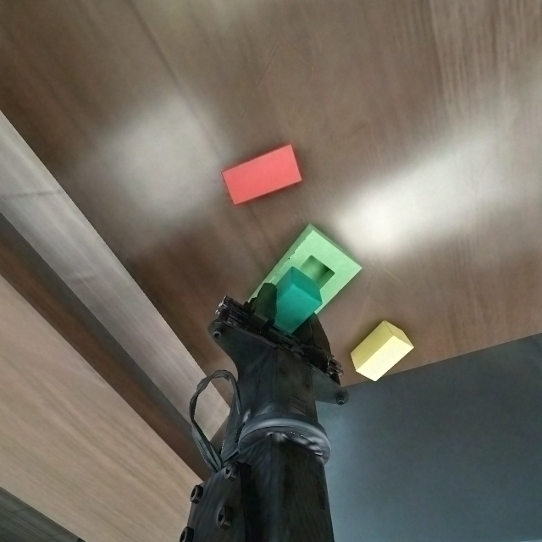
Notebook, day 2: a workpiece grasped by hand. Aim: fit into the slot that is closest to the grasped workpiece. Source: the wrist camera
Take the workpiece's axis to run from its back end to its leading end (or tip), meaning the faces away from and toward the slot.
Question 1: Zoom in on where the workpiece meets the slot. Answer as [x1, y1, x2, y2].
[220, 240, 370, 390]
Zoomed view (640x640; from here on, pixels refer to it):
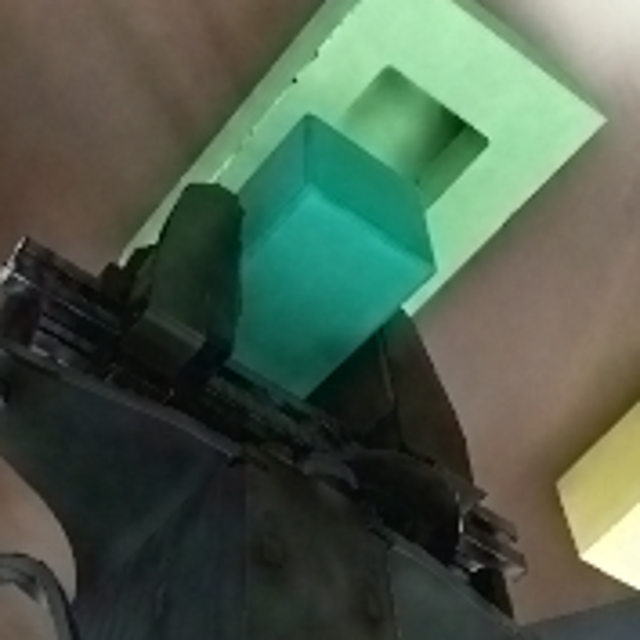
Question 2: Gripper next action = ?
Tilt the workpiece's back end 4.3 degrees to the near side, pivoting on its leading end. Shift the workpiece 17.4 mm right and 1.4 mm to the far side. Then slide it straight in.
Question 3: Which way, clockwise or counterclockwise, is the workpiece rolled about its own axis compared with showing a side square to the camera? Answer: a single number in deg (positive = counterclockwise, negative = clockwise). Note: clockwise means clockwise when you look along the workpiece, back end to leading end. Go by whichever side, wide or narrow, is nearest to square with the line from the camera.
-35.1
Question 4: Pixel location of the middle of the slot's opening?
[351, 201]
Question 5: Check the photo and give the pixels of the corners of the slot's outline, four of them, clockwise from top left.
[387, 62], [493, 141], [318, 324], [218, 257]
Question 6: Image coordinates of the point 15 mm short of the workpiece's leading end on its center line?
[271, 291]
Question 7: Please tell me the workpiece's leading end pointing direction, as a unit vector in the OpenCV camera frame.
[0.07, -0.46, 0.88]
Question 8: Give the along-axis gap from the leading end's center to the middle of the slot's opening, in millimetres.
22.7 mm
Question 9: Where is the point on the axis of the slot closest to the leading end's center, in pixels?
[357, 251]
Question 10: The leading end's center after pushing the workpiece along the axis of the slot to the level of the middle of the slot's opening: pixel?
[274, 199]
